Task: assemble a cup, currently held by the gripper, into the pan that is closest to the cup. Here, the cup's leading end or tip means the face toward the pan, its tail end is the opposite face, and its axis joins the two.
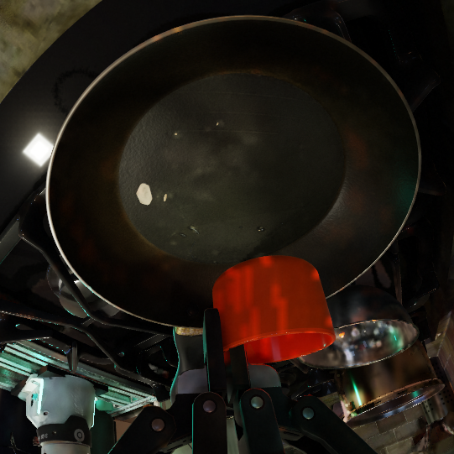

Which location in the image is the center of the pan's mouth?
(247,223)
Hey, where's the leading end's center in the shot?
(264,279)
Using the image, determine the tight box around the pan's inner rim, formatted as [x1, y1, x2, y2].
[51, 21, 414, 327]
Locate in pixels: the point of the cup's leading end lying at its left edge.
(216,289)
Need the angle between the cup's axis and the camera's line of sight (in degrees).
64 degrees
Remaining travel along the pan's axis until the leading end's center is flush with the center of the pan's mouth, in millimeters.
29.9 mm
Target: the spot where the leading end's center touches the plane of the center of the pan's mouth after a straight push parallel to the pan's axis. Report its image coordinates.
(251,238)
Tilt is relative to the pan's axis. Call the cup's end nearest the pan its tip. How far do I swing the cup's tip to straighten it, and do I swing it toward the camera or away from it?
12°, away from the camera
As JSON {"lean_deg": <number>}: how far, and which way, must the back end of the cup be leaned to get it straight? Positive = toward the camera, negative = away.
{"lean_deg": 12}
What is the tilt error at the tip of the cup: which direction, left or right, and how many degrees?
Right, 6°
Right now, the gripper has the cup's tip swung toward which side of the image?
Right
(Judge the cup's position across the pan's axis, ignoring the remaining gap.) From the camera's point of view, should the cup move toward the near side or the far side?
Toward the near side.
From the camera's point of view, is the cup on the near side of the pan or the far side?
The far side.
